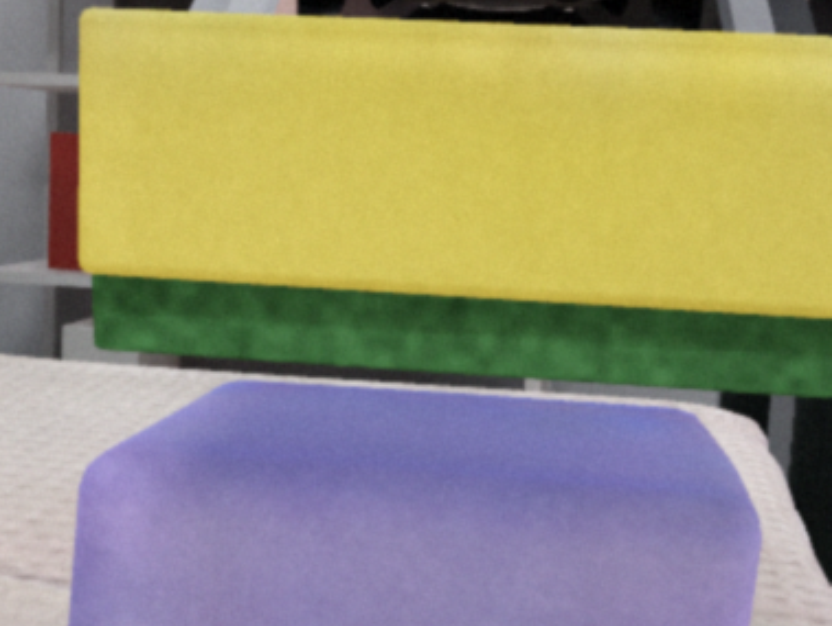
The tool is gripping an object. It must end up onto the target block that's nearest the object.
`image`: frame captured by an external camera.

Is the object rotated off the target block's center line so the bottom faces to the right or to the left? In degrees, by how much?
left, 1 degree
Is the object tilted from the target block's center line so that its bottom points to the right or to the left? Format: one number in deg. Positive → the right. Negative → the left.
-1
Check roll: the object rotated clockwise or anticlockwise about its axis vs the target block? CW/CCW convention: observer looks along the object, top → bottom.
anticlockwise
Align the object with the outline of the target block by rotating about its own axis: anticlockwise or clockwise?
clockwise
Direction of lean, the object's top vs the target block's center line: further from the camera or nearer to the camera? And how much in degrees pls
nearer, 1 degree
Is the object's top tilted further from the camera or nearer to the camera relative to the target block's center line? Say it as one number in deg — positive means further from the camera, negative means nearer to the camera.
-1
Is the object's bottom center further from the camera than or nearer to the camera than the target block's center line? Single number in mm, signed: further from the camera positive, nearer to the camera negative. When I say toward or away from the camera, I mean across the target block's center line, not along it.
-5.2
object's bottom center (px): [472, 310]
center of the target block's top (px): [439, 426]
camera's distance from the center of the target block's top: 19.4 cm
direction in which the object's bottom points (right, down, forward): [-0.05, 0.98, 0.18]
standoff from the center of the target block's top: 14.8 mm
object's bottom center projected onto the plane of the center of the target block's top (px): [465, 435]
